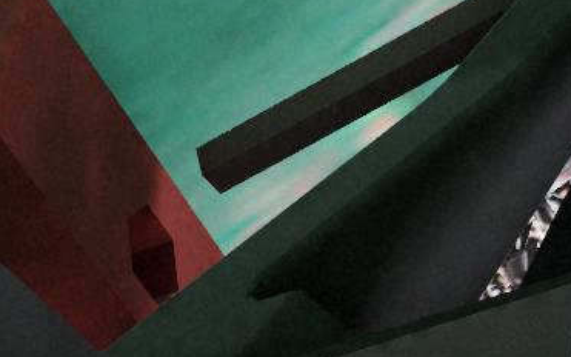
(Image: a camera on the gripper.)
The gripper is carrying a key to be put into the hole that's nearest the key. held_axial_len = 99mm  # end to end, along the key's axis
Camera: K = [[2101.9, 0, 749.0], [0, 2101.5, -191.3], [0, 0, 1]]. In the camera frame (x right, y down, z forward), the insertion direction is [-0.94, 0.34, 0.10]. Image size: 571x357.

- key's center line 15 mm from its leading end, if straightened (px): (366, 114)
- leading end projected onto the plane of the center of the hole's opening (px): (144, 192)
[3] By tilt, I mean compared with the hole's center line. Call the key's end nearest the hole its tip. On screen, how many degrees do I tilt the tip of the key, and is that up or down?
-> 9°, up
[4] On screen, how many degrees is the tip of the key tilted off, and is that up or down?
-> 9°, down
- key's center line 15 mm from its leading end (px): (350, 92)
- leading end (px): (214, 167)
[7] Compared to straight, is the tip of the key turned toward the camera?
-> No
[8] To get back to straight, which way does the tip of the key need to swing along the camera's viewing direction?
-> Toward the camera
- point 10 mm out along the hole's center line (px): (254, 219)
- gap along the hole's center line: 7.0 mm
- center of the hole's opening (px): (153, 255)
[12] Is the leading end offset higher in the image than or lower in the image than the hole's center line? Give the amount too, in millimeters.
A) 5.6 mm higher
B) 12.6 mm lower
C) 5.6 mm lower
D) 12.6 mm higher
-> A
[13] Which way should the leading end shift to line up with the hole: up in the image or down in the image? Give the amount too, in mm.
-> 5.6 mm down
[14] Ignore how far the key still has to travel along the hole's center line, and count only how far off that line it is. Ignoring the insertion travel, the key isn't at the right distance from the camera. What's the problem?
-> It's too far from the camera.
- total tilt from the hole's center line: 10°
